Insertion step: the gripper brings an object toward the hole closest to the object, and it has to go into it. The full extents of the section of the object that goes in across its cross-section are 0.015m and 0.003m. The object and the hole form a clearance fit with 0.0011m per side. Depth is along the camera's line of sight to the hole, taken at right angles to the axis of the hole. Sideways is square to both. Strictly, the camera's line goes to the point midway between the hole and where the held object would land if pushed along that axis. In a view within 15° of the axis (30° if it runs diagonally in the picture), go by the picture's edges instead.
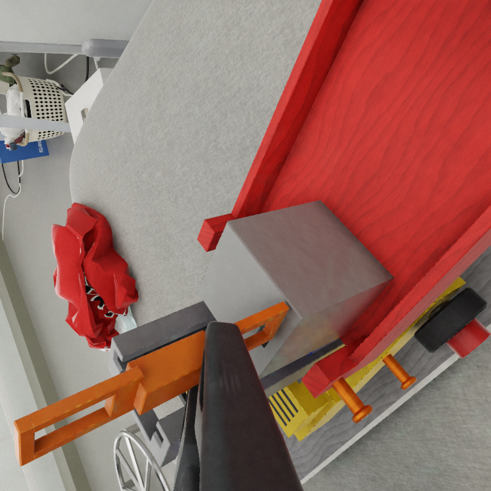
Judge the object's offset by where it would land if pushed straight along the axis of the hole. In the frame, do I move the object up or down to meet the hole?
down
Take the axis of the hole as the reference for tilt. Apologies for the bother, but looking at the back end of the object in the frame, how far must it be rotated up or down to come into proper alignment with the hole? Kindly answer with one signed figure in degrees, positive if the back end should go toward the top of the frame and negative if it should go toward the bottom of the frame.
+2°
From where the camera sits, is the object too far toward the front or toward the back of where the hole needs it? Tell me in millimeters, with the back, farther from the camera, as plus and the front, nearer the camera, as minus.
-6.3 mm
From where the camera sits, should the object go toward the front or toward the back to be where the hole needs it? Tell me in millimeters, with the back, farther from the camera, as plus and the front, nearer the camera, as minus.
+6.3 mm
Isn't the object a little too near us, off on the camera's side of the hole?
Yes
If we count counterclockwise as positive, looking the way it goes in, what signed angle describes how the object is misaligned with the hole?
4°
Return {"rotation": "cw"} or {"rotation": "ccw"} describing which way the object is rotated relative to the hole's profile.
{"rotation": "ccw"}
